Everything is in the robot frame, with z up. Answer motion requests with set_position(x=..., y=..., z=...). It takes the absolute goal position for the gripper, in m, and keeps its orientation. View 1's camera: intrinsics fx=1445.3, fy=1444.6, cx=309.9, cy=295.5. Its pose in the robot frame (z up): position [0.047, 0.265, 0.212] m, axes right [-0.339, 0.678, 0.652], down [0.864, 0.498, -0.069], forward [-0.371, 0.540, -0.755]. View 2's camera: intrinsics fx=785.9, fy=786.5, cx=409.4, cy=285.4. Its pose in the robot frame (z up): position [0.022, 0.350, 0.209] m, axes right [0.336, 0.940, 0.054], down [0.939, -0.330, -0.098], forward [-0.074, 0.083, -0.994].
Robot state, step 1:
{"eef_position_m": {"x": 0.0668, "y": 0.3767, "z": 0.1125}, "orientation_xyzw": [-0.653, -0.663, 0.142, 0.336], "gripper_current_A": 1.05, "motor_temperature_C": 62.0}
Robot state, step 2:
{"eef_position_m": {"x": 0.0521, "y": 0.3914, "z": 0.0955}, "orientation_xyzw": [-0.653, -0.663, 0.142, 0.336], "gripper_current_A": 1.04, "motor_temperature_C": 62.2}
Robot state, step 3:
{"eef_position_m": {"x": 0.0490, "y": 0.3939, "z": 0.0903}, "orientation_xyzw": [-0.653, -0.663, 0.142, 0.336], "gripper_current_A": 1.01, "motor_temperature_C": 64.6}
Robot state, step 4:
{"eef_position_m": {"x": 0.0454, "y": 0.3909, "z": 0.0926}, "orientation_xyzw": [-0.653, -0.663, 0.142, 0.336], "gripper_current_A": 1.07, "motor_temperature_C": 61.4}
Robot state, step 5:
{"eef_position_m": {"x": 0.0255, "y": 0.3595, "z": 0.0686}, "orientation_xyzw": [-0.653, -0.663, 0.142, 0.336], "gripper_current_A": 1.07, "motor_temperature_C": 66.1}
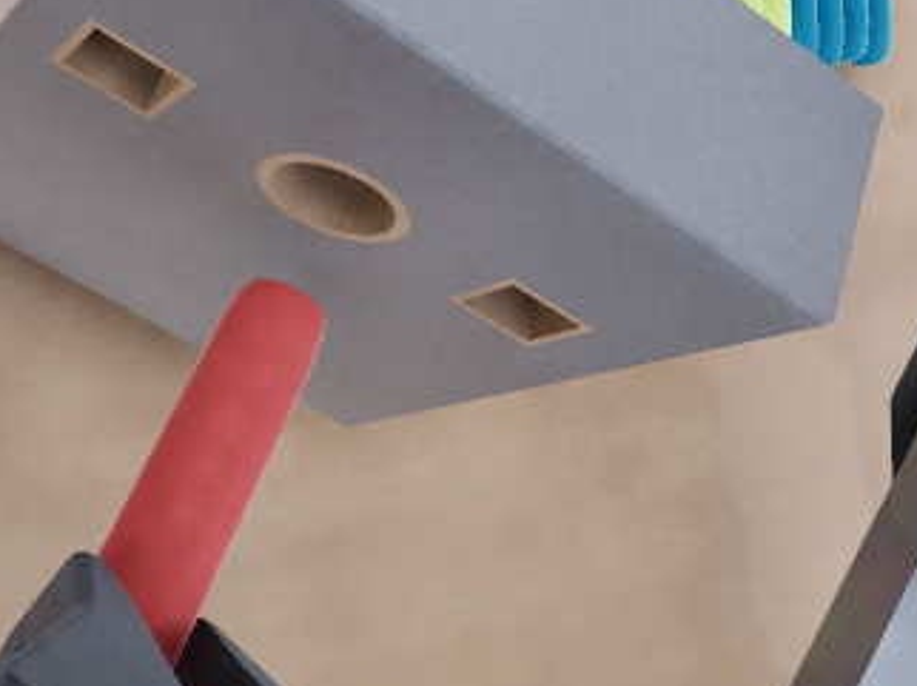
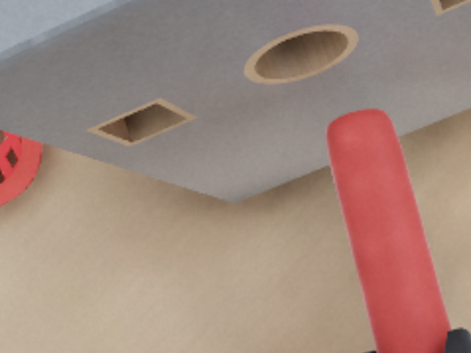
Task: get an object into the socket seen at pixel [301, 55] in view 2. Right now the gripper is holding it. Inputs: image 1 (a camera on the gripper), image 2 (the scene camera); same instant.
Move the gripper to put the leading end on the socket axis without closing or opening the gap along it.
set_position(x=0.0255, y=0.3537, z=0.0783)
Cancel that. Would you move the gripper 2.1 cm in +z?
set_position(x=0.0255, y=0.3595, z=0.0896)
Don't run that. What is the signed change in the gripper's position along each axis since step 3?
{"x": -0.0235, "y": -0.0344, "z": -0.0217}
